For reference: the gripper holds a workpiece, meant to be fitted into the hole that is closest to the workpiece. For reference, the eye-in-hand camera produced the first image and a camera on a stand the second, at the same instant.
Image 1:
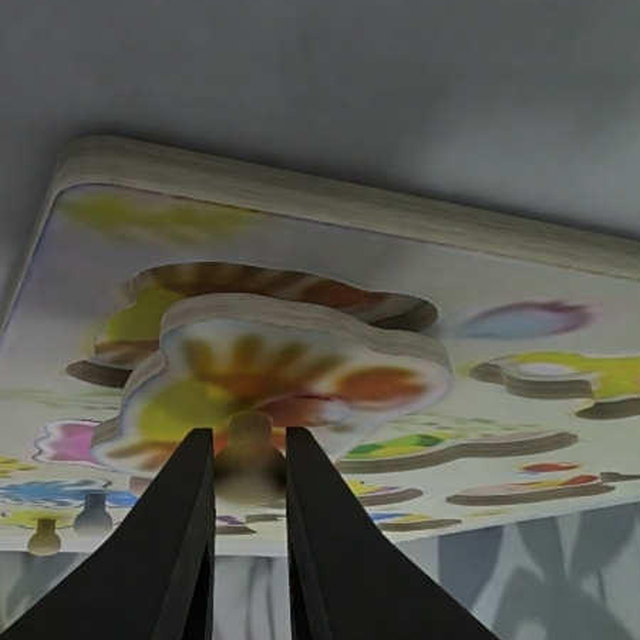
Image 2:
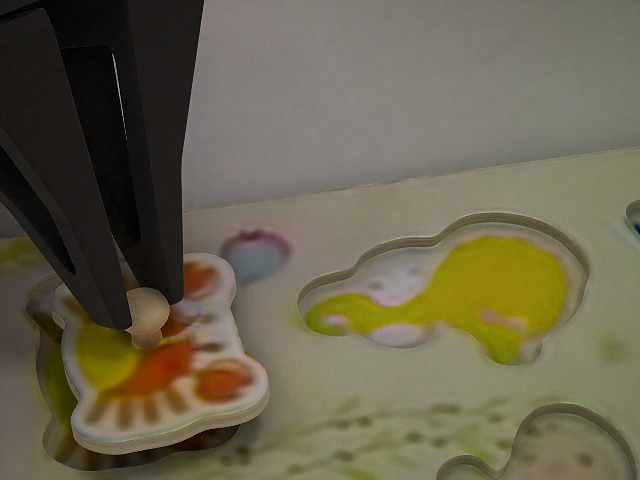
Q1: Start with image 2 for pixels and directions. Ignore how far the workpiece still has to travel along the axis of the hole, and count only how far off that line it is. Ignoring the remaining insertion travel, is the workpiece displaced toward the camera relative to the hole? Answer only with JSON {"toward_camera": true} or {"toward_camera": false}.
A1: {"toward_camera": true}

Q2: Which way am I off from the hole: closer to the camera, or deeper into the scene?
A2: Closer to the camera.

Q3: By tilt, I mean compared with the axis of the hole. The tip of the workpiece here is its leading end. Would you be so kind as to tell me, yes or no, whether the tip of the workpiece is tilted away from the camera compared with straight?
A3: No

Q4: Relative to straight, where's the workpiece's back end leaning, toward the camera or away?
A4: It's leaning away from the camera.

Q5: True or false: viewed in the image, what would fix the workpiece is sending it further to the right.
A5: False

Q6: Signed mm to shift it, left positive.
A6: 6 mm
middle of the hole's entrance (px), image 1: (238, 347)
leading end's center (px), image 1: (258, 401)
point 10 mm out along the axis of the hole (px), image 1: (238, 413)
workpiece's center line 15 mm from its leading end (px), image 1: (258, 500)
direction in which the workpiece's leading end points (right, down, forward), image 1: [0.00, -0.75, 0.66]
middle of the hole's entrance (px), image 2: (131, 358)
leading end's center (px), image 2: (157, 352)
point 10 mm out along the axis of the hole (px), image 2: (130, 330)
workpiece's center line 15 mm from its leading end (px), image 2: (149, 302)
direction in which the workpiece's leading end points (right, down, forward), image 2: [0.07, 0.77, 0.63]
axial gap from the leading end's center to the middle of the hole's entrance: 7 mm
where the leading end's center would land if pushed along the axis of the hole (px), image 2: (158, 371)
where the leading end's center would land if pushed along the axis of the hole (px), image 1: (258, 359)

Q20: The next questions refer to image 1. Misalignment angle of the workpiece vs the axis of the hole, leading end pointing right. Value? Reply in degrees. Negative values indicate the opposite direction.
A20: 1
